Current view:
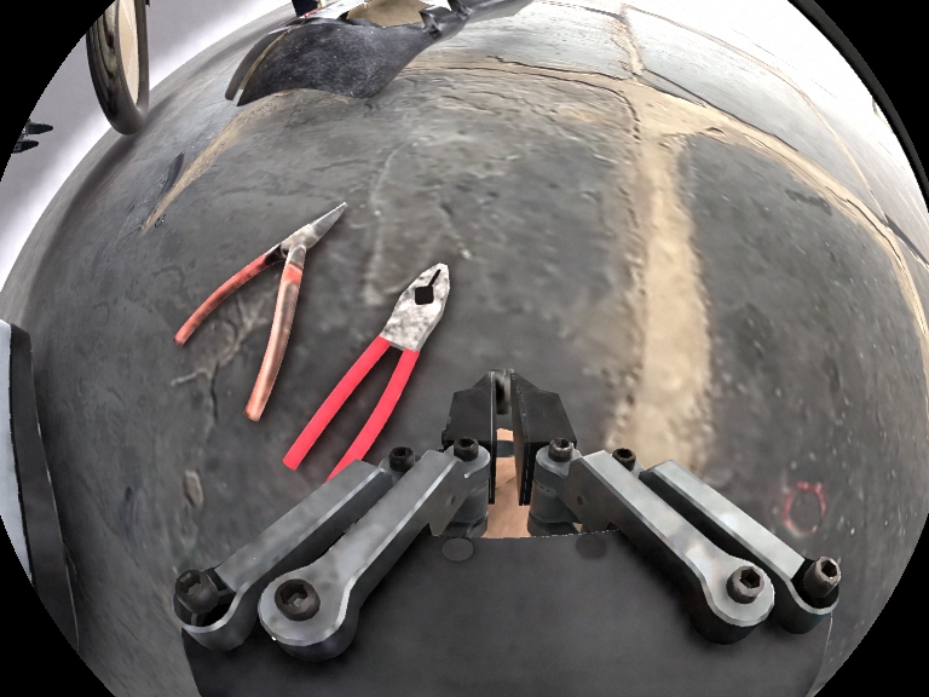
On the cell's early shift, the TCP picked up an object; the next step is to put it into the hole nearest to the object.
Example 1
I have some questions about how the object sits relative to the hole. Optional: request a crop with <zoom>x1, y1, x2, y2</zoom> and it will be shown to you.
<zoom>430, 330, 580, 480</zoom>
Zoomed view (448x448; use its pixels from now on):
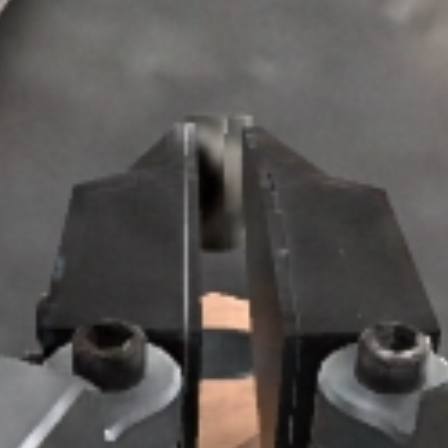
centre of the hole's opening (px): (217, 352)
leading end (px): (215, 246)
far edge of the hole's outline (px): (217, 331)
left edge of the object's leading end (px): (181, 245)
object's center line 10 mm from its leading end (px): (216, 172)
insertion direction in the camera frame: [0.01, 0.99, 0.13]
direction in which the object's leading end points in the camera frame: [0.00, 1.00, -0.02]
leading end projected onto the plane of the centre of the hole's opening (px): (212, 344)
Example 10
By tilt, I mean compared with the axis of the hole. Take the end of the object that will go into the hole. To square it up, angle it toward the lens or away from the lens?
Away from the lens
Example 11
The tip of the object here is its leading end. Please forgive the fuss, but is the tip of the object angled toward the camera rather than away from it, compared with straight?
Yes
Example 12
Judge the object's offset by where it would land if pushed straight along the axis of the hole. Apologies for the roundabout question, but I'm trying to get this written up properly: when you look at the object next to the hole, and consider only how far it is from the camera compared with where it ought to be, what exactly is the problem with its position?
It's too far from the camera
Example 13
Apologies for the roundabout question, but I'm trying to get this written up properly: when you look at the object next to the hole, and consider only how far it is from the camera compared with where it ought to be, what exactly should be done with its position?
Move it closer to the camera
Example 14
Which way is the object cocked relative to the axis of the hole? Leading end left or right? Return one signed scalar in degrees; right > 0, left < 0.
0
